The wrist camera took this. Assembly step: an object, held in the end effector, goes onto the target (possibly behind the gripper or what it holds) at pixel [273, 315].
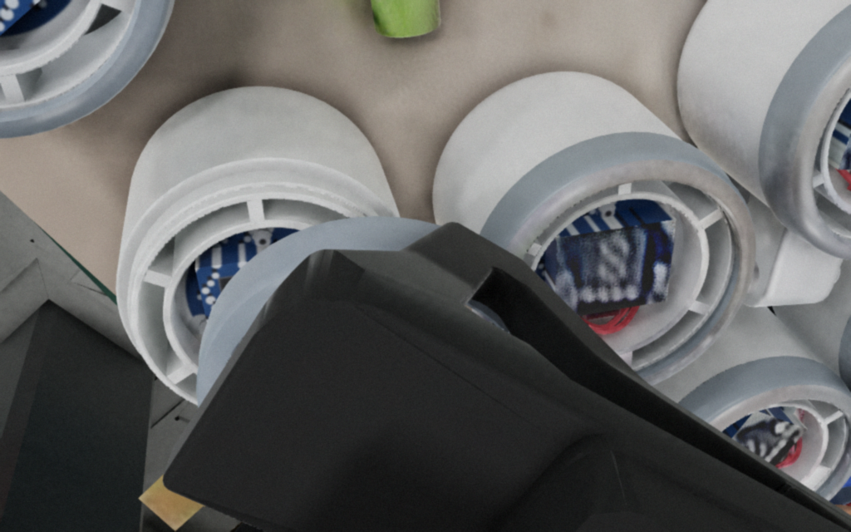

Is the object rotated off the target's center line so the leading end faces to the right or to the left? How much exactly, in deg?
Right, 11°
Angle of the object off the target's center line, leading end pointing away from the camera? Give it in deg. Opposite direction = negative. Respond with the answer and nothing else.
2
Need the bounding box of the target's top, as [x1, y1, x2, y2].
[130, 193, 406, 420]
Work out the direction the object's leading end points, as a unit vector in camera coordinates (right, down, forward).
[-0.02, -0.50, 0.86]
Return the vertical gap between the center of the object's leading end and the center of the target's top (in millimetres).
22.2 mm
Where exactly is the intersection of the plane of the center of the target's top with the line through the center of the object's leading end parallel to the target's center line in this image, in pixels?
[360, 301]
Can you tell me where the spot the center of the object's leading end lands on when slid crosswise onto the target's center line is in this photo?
[281, 389]
